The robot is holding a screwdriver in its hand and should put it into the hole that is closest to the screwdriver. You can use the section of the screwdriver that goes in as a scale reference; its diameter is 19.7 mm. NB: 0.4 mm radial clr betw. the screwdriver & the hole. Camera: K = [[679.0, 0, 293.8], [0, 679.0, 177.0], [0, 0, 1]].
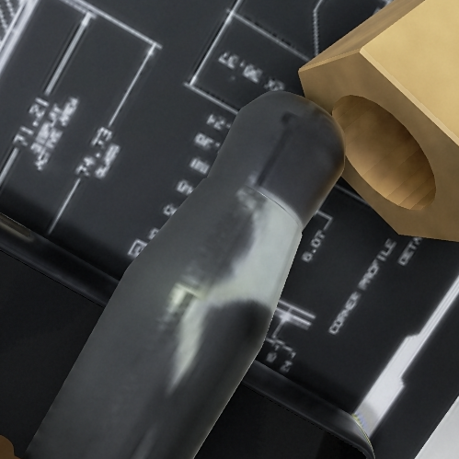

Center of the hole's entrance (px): (381, 154)

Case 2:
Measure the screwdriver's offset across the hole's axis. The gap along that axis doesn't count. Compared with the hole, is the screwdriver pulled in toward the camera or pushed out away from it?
Pushed out
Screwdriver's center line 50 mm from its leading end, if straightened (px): (26, 334)

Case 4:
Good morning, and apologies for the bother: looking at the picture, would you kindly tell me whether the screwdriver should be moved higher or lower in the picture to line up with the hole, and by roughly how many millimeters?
Lower, by 11 mm
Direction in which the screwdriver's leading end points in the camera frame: [0.45, -0.80, 0.39]
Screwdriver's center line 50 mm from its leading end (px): (129, 422)
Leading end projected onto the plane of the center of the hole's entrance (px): (314, 112)

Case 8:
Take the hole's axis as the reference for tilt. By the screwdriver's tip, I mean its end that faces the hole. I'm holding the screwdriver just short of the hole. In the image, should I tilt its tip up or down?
Down
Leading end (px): (301, 122)

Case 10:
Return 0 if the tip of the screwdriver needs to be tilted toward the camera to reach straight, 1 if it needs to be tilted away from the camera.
0
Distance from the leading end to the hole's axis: 14 mm
